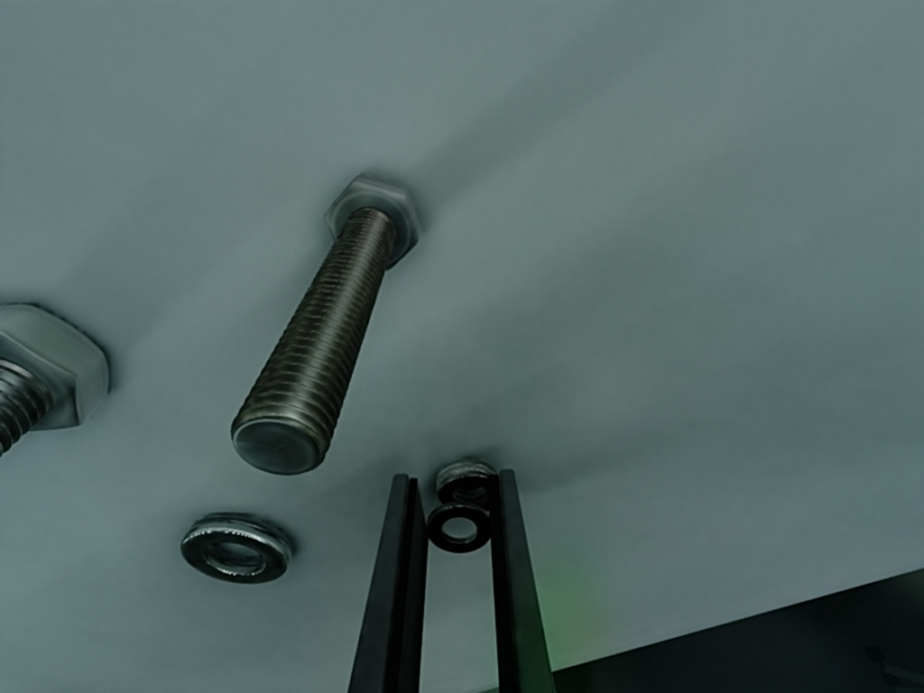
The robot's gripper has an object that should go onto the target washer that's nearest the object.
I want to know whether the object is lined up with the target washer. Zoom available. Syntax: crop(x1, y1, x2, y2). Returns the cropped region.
crop(350, 410, 510, 570)
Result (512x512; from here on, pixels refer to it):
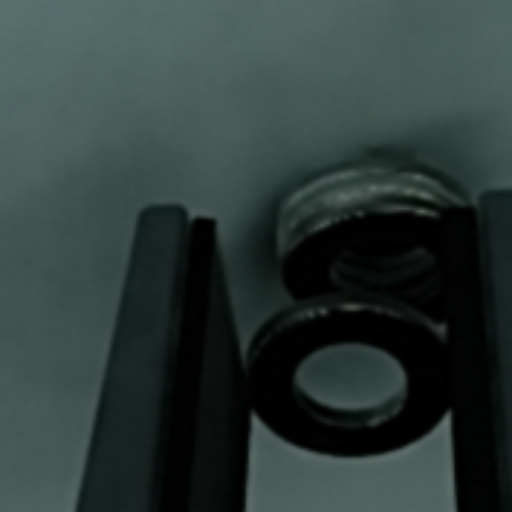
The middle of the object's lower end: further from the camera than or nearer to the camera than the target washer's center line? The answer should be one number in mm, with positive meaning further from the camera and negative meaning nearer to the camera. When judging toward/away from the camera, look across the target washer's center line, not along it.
+7.1
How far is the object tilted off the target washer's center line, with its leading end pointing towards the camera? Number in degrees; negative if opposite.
-10
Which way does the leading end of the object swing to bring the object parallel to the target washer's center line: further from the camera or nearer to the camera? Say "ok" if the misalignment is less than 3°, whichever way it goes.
Nearer
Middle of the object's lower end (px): [350, 368]
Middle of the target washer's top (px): [385, 275]
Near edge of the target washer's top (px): [386, 208]
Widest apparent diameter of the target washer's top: 211 px
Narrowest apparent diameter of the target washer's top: 127 px
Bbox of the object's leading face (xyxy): [245, 290, 455, 442]
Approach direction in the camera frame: [0.01, -0.60, 0.80]
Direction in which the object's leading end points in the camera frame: [0.01, -0.44, 0.90]
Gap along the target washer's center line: 5.1 mm
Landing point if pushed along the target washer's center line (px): [351, 320]
